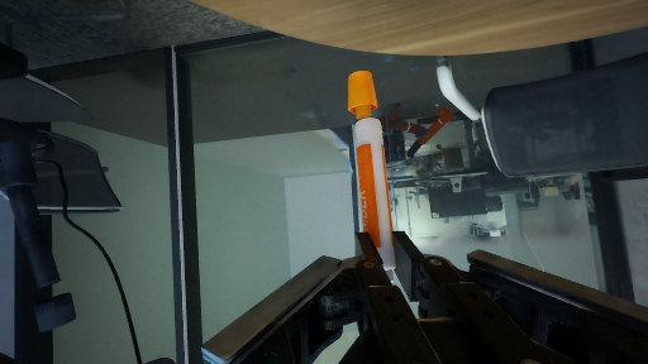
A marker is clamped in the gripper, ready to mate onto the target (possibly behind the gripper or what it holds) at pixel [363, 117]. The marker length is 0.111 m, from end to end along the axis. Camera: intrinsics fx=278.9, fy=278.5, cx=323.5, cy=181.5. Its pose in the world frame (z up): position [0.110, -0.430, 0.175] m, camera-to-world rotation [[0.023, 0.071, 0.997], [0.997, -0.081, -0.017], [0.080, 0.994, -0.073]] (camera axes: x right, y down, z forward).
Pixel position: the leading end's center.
(367, 124)
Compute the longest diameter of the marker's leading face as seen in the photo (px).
26 px
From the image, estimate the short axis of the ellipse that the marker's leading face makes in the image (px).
12 px
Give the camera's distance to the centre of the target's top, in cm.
19.3 cm
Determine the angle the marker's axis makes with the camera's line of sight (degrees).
63 degrees
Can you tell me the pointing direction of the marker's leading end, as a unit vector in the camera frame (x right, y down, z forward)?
[-0.05, -0.96, 0.28]
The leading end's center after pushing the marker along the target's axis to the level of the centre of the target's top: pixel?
(366, 116)
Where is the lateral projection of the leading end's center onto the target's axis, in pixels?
(364, 124)
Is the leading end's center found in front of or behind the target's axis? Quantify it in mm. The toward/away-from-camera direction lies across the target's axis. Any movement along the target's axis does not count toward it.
Unclear from this view: somewhere between 6 mm in front and 7 mm behind. A closer look or another angle would help.
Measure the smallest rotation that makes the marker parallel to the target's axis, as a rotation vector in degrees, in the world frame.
[-2, 12, 0]
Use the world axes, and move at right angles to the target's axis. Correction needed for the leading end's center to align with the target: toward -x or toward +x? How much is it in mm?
Can't tell exactly from this view: somewhere between 8 mm -x and 4 mm +x. I'd look again from closer, or from another side.
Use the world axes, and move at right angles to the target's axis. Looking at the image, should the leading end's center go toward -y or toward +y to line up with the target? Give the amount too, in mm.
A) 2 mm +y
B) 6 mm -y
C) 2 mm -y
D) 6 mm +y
C
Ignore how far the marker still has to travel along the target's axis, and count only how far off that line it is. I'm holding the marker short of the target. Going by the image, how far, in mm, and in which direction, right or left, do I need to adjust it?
2 mm, left
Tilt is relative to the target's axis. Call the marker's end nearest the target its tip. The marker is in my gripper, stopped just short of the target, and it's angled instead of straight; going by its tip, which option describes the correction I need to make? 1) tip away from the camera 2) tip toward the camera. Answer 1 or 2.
2
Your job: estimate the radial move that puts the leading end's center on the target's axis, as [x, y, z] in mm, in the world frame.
[0.6, -2.1, 0.0]
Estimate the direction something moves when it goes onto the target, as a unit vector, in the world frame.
[0.00, 0.00, -1.00]
